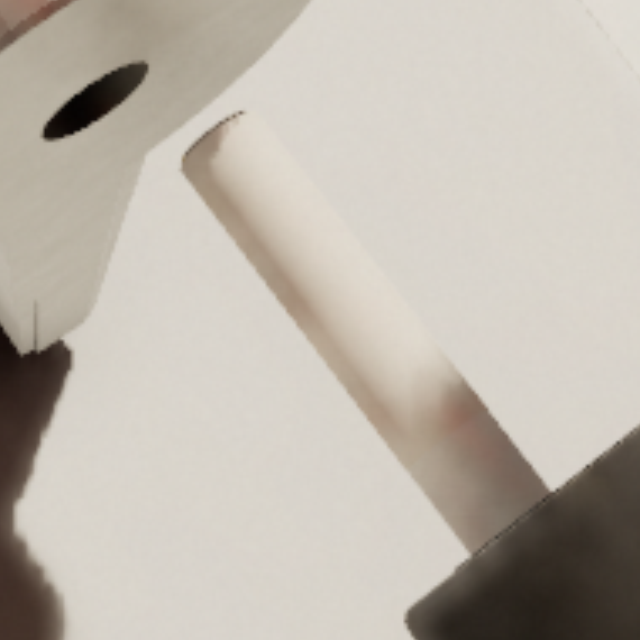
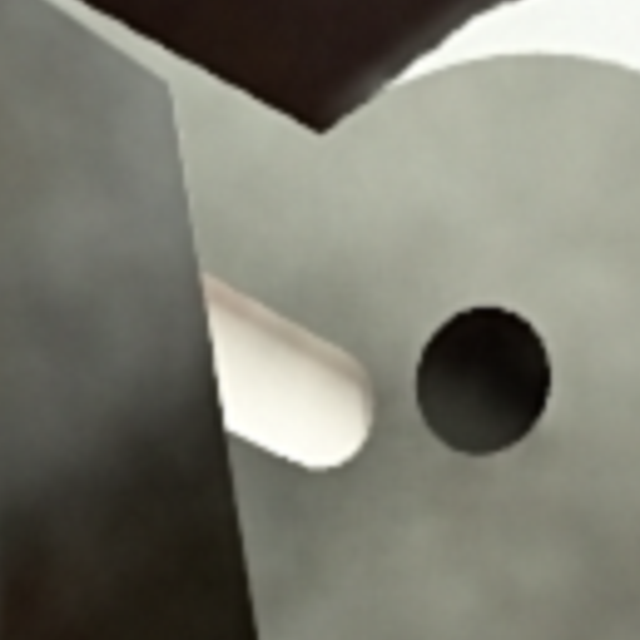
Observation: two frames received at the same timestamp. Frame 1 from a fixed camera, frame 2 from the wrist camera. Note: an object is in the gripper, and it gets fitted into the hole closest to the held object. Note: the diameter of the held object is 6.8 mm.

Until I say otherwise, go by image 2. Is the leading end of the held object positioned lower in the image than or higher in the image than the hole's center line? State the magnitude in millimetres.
6.2 mm lower

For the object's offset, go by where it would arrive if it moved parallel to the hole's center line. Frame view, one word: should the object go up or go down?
up

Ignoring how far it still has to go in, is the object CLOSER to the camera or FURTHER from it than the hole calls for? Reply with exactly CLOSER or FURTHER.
FURTHER

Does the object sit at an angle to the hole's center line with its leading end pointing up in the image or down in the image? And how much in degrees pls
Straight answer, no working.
1° up
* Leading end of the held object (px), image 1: [216, 137]
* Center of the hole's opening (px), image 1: [95, 101]
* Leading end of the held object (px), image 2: [325, 409]
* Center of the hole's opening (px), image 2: [481, 379]
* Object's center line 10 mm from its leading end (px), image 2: [234, 362]
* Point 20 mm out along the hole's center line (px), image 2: [303, 264]
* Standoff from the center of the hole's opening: 5.7 mm
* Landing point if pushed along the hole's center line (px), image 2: [374, 437]
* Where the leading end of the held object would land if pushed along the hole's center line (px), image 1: [170, 74]

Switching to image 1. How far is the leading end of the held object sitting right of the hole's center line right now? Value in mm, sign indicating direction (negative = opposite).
5.3

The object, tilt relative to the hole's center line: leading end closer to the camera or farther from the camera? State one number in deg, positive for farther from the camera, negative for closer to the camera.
2

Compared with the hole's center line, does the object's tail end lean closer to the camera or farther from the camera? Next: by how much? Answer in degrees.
2° closer
